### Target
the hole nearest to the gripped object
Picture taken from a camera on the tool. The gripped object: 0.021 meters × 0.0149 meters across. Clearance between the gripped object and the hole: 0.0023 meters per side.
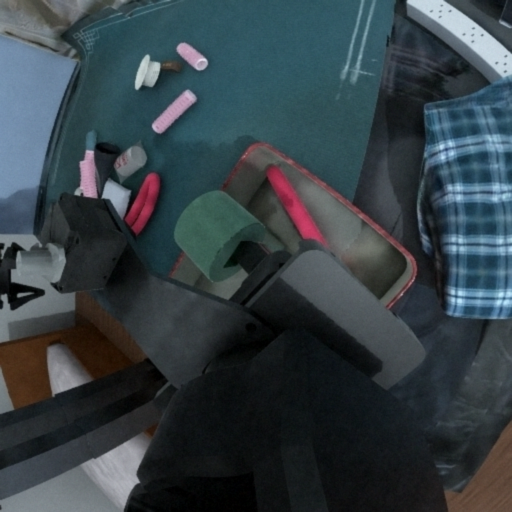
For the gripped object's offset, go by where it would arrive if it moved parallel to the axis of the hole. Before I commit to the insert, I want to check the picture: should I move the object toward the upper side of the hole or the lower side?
Move it toward the lower side in the picture.
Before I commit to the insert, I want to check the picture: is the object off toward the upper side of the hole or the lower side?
It's off toward the upper side in the picture.
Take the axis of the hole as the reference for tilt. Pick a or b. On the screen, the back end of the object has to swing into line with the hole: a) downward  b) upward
b
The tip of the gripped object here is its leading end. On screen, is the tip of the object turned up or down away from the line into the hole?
up
